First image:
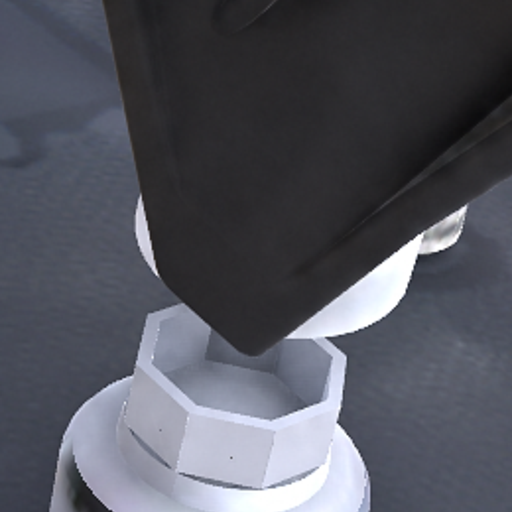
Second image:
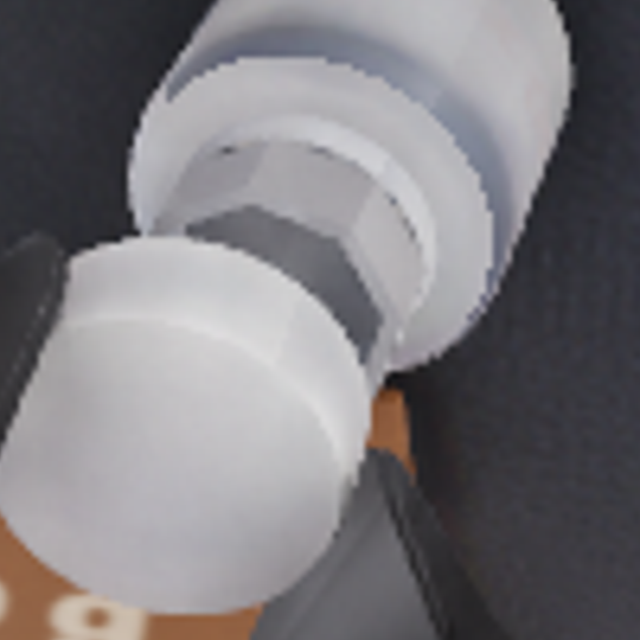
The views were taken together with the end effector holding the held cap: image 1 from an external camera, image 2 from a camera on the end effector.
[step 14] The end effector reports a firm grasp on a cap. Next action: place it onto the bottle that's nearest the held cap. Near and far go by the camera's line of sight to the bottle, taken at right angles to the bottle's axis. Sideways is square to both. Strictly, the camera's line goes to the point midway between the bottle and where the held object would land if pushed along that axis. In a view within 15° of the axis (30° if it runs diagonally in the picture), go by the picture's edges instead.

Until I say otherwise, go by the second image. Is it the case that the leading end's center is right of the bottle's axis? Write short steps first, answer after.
Leading end at (190, 381), bottle at (263, 309)
Gap along the axis ≈ 11.6 mm
Pushed straight on, it lands at (238, 295)
Its miss has a component of 28.9 px left
Scale that way ≈ 13.07 px/mm
Offset = 28.9 / 13.07 = 2.2 mm
Answer: No
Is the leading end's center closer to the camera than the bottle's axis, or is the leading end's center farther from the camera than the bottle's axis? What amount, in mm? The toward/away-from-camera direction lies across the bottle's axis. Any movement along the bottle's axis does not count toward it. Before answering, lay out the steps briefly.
The second image: leading end at (190, 381), bottle at (263, 309)
The first image: leading end at (271, 254), bottle at (243, 359)
Let g be the gap along the axis, d the offset away from the second image's camera, and s the offset to the right in the second image
s ≈ -2.2 mm
In the second image it looks 7.1 mm out along the axis: 0.62 g + 0.78 d + 0.01 s = 7.1
In the first image it looks 0.3 mm across the axis (right is positive): -0.99 d - 0.1 s = 0.3
Solving: g = 11.6 mm, d = -0.1 mm
Answer: Closer, 0.1 mm
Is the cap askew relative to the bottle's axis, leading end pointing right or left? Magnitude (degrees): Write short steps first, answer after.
Leading end at (190, 381)
10 mm back along its center line: (159, 466)
If it were straight, that would be at (145, 462)
The difference has a component of 14.5 px right
At about 14.27 px/mm, that's 14.5 / 14.27 = 1.0 mm
Its tail end leans asin(1.0 / 10) = 6° that way, so its leading end points left
Answer: Left, 6°
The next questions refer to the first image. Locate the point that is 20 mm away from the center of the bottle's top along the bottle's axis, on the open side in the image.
(283, 194)
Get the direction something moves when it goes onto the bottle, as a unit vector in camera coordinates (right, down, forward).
[-0.25, 0.80, 0.54]
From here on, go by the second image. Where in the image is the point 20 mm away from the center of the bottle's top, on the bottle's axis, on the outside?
(180, 464)
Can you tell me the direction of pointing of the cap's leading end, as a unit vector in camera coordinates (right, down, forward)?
[0.25, -0.60, 0.76]
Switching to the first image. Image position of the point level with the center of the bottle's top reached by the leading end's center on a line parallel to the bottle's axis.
(249, 347)
